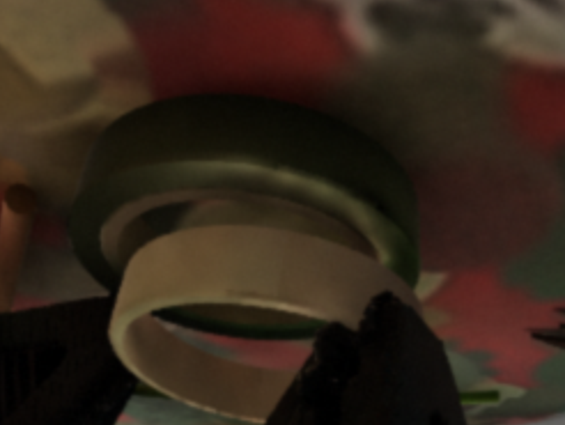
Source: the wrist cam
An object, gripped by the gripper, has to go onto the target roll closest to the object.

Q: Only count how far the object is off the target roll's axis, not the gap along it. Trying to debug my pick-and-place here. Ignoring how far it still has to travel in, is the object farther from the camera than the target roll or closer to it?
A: Closer
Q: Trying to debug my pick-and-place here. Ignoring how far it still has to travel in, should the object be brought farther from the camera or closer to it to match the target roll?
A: Farther
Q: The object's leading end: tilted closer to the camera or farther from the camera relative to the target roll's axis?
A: Farther
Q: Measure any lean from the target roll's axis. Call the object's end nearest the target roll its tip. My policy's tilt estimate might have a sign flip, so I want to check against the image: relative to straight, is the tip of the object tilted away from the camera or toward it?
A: The tip is tilted away from the camera.
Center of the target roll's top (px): [240, 272]
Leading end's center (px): [271, 315]
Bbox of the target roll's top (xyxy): [64, 160, 421, 341]
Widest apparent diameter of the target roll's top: 359 px
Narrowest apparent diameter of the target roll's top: 175 px
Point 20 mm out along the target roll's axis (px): [229, 381]
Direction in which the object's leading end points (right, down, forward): [0.00, -0.72, 0.70]
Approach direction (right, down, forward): [-0.04, -0.76, 0.64]
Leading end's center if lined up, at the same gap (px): [235, 319]
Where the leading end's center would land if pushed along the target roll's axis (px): [275, 268]
